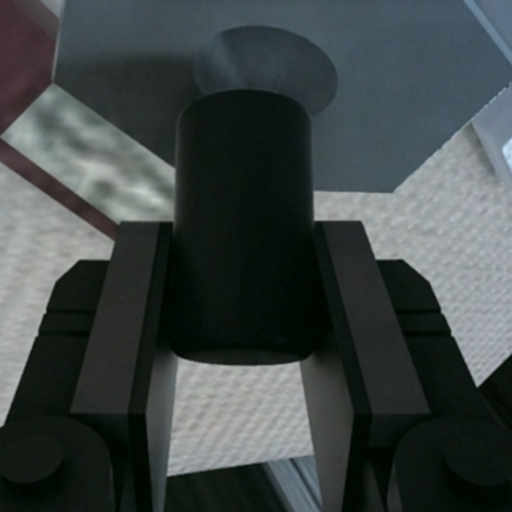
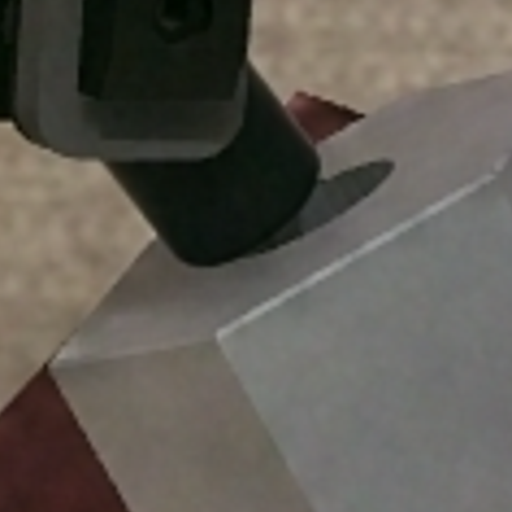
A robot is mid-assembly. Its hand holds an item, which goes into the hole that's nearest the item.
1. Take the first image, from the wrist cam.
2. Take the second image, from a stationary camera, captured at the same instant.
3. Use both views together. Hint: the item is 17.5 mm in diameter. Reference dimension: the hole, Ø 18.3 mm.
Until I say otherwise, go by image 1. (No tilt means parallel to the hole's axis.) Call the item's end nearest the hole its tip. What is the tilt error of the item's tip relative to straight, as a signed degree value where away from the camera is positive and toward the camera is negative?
-10°
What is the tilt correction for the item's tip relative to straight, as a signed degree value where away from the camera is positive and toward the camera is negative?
+10°
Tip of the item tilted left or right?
Left
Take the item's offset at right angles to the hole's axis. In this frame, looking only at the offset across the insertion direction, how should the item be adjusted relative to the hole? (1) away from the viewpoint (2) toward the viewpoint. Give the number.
2
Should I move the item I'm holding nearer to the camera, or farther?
I should move it nearer.
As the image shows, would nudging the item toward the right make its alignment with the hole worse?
No
